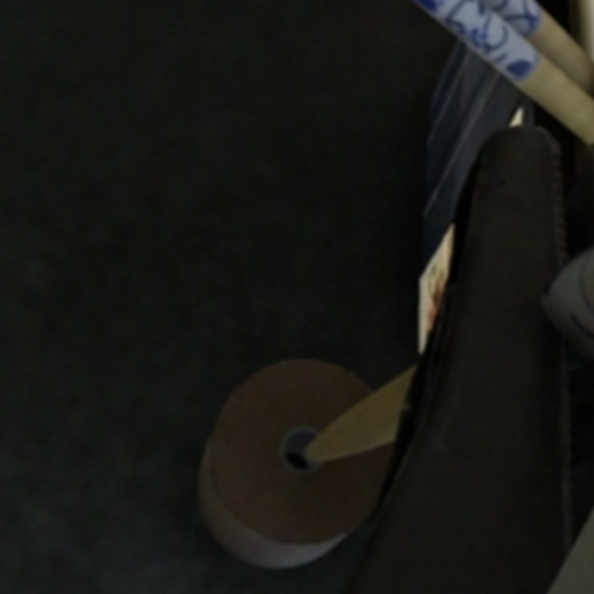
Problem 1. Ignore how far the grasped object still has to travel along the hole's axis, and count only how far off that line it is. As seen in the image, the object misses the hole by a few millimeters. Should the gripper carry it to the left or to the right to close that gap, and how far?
To the left, 1.7 mm
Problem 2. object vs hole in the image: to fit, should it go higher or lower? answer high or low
high
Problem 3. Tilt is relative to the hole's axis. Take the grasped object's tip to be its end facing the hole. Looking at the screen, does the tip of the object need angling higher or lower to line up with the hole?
Lower
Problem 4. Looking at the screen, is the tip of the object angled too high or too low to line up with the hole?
Too high
